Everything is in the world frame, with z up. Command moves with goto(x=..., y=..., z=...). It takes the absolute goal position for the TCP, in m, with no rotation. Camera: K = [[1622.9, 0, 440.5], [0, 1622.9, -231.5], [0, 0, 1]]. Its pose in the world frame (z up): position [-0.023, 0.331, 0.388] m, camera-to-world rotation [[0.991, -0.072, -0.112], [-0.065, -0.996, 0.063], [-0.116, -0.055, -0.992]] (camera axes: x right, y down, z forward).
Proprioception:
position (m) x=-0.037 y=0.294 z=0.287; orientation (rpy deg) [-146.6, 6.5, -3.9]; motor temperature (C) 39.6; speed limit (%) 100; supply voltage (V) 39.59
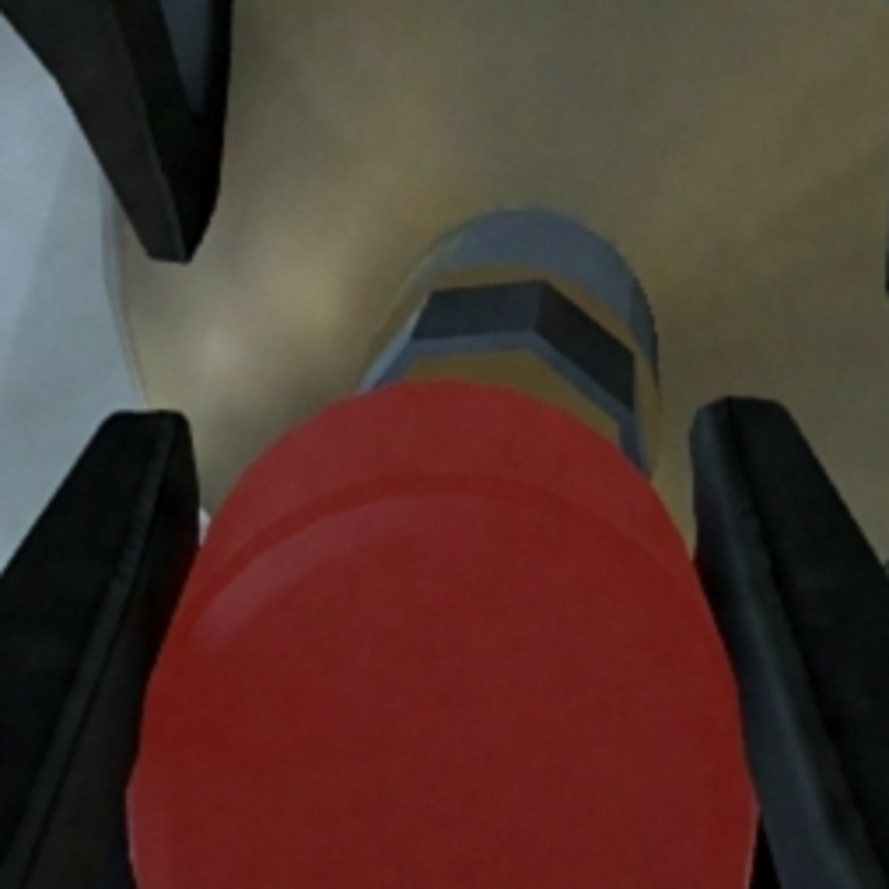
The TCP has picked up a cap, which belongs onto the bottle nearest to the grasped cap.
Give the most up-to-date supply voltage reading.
39.59 V
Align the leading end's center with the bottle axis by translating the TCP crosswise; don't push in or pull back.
goto(x=-0.037, y=0.291, z=0.287)
